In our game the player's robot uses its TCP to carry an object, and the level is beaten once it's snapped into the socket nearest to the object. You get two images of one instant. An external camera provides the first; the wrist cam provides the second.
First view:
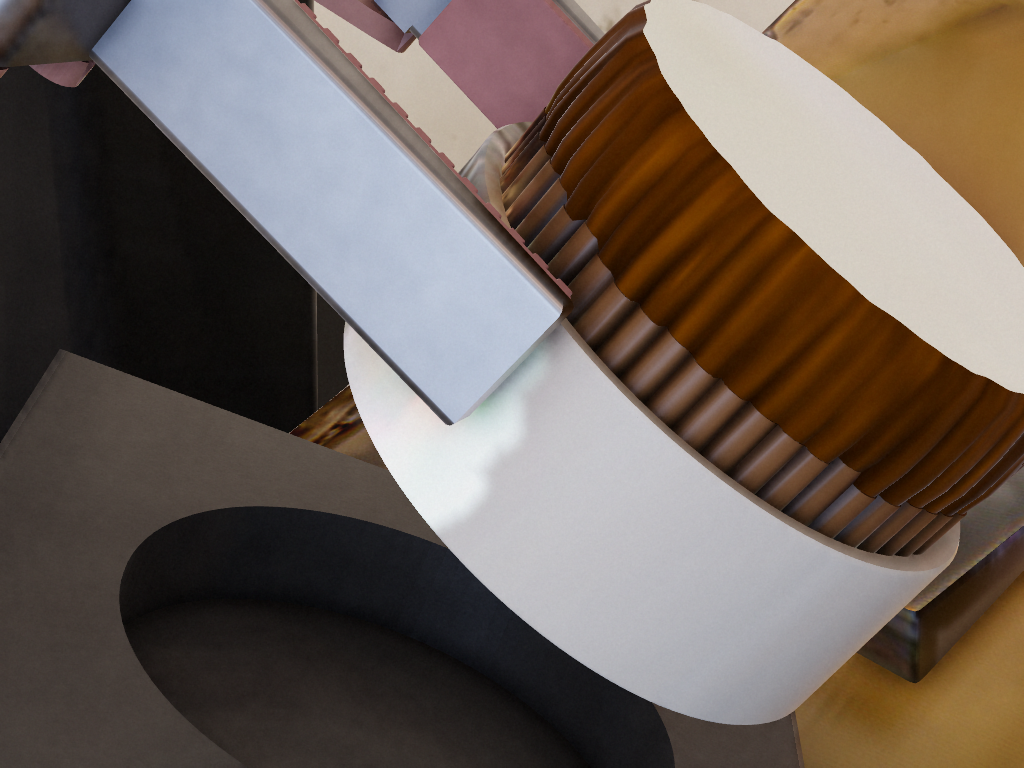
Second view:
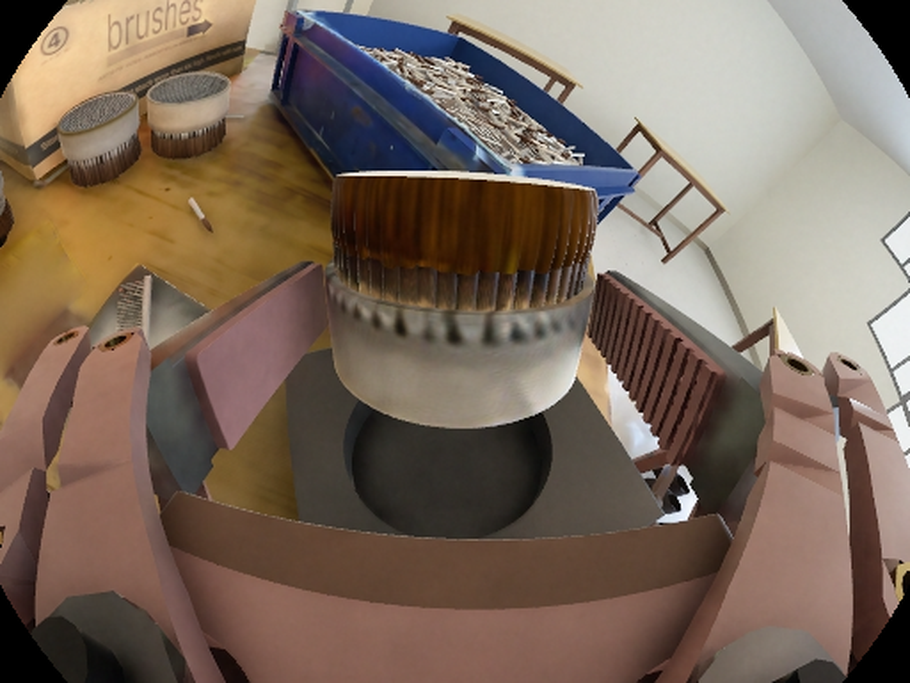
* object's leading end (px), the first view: (584, 488)
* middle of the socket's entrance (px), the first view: (403, 666)
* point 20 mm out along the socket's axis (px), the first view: (452, 550)
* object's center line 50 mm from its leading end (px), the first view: (830, 226)
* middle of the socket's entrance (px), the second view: (448, 438)
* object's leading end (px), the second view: (455, 347)
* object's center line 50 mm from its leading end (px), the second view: (464, 196)
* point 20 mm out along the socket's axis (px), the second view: (450, 411)
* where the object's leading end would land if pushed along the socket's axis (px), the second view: (451, 409)
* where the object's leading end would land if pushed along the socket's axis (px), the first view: (483, 715)

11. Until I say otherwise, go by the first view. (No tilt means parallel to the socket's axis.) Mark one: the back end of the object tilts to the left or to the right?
right

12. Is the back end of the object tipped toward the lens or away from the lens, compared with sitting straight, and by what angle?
Toward the lens, 3.6°

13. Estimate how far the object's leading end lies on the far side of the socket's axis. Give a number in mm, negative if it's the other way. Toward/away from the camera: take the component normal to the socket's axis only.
-3.6

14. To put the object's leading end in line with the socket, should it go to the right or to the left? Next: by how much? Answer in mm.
left, 13.3 mm

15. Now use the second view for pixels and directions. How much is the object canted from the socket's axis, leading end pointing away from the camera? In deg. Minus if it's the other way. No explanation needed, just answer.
-17.5

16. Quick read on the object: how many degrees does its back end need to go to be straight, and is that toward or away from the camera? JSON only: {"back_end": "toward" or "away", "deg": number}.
{"back_end": "toward", "deg": 17.5}
